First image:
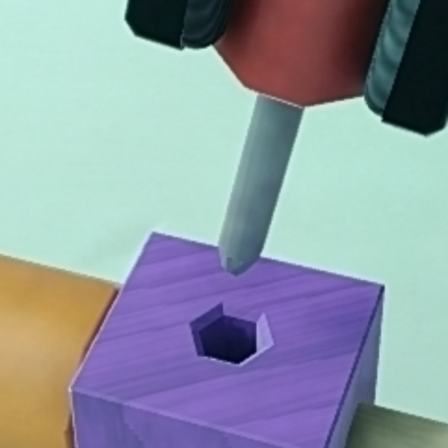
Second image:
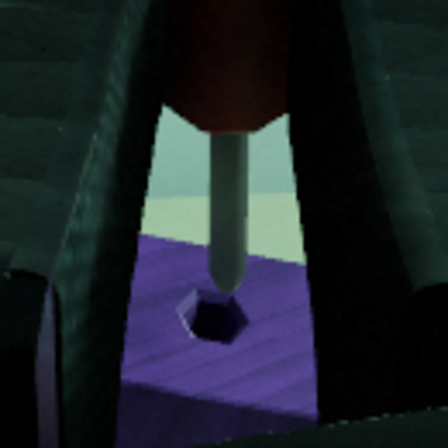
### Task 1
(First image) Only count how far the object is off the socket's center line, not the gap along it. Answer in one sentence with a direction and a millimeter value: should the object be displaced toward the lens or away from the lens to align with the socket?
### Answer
It should be displaced 2.5 mm toward the lens.

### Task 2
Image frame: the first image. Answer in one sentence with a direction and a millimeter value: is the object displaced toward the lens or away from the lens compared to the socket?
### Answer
It is displaced 2.5 mm away from the lens.

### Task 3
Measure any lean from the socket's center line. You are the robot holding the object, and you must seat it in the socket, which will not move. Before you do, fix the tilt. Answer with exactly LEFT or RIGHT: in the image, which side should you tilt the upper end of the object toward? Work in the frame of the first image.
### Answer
LEFT

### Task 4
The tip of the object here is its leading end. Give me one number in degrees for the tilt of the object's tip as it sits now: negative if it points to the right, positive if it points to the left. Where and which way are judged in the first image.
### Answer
+12°

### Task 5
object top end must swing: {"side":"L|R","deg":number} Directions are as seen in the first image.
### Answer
{"side":"L","deg":12}
